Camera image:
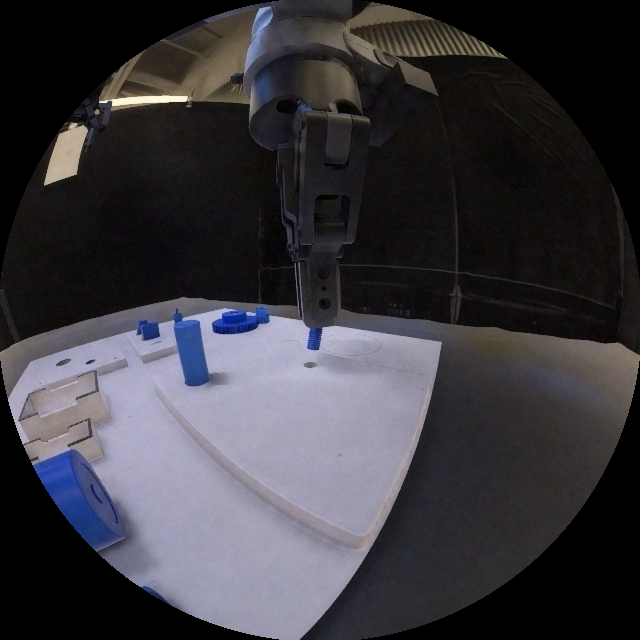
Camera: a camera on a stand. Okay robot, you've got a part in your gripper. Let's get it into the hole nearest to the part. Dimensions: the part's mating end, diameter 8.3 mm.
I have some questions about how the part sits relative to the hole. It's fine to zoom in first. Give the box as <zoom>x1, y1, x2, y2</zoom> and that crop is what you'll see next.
<zoom>280, 310, 380, 410</zoom>
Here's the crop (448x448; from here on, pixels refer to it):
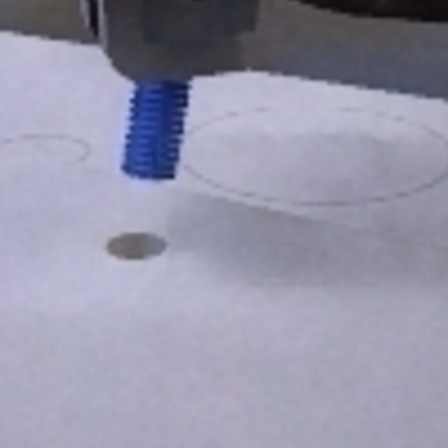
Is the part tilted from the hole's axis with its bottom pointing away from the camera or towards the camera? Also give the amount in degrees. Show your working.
Bottom at [148, 172]
10 mm back along its center line: [159, 105]
If it were straight, that would be at [146, 106]
The difference has a component of 1.8 px away from the camera
At about 2.16 px/mm, that's 1.8 / 2.16 = 0.8 mm
Its rear end leans asin(0.8 / 10) = 5° that way, so its bottom points towards the camera
Final answer: Towards, 5°
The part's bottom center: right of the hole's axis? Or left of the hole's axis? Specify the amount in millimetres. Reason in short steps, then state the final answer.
Bottom at [148, 172], hole at [136, 245]
Gap along the axis ≈ 11.1 mm
Pushed straight in, it lands at [150, 242]
Its miss has a component of 13.5 px right
Scale that way ≈ 6.84 px/mm
Offset = 13.5 / 6.84 = 2.0 mm
Final answer: Right, 2.0 mm
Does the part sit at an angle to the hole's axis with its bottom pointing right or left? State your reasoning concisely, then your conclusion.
Bottom at [148, 172]
10 mm back along its center line: [159, 105]
If it were straight, that would be at [146, 106]
The difference has a component of 12.3 px right
At about 7.14 px/mm, that's 12.3 / 7.14 = 1.7 mm
Its rear end leans asin(1.7 / 10) = 10° that way, so its bottom points left
Final answer: Left
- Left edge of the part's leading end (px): [119, 168]
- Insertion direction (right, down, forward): [0.01, 0.97, 0.24]
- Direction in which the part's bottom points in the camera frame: [-0.16, 0.98, 0.15]
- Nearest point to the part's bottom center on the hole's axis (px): [134, 174]
